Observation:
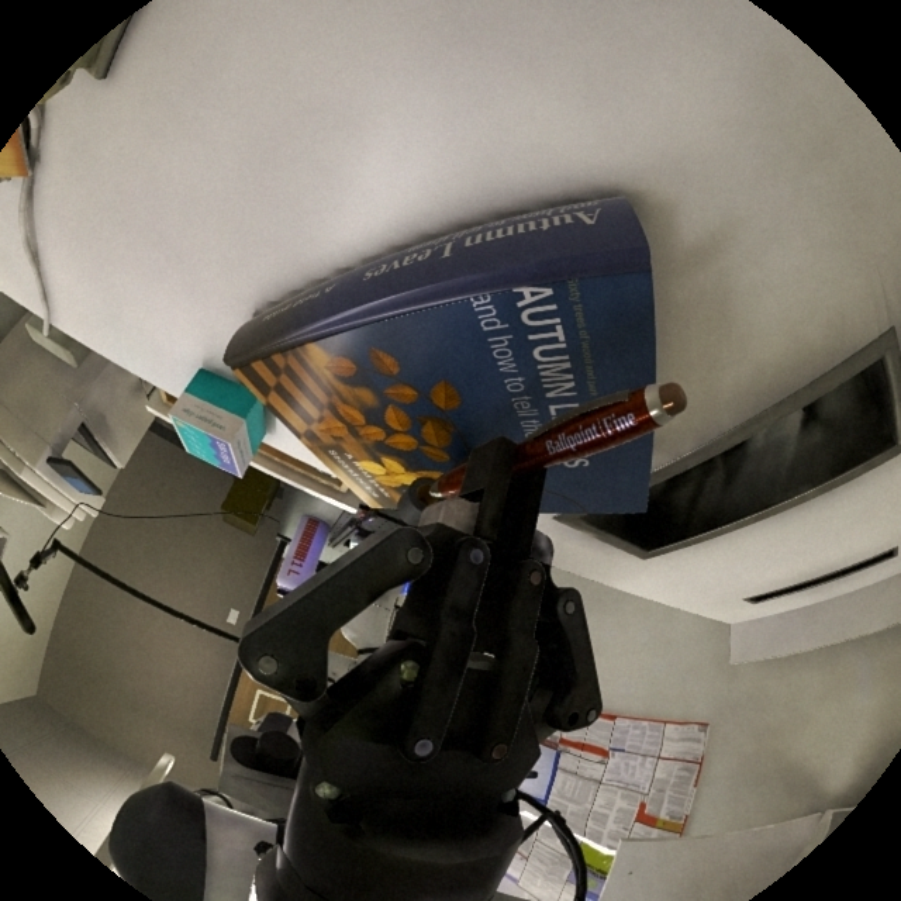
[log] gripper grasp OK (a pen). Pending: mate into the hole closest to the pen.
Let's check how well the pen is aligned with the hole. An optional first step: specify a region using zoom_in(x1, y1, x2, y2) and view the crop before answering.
zoom_in(370, 410, 520, 560)
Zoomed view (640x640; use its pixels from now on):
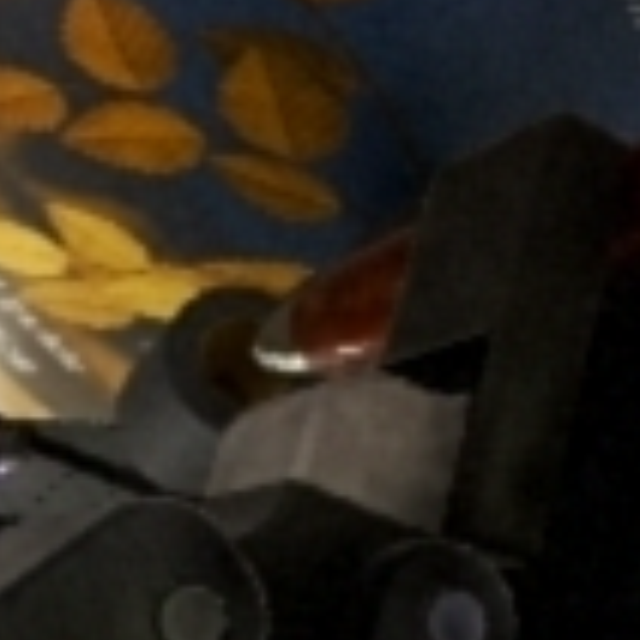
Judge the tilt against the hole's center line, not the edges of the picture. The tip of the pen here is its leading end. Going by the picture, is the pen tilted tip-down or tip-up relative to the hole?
tip-up
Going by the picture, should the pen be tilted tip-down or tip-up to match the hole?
tip-down
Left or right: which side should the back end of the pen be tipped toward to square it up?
Left
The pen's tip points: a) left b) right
a
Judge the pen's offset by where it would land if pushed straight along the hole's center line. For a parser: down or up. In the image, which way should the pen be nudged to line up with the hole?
up
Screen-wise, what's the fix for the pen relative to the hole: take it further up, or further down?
Take it further up on the screen.
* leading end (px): [267, 349]
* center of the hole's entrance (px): [247, 361]
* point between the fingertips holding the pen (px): [599, 188]
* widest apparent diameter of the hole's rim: 94 px
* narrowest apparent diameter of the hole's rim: 81 px
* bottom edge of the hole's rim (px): [246, 405]
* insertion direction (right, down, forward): [-0.38, 0.44, 0.81]
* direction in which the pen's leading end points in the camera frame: [-0.48, 0.26, 0.84]
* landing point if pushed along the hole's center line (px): [239, 378]
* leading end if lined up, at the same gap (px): [275, 332]
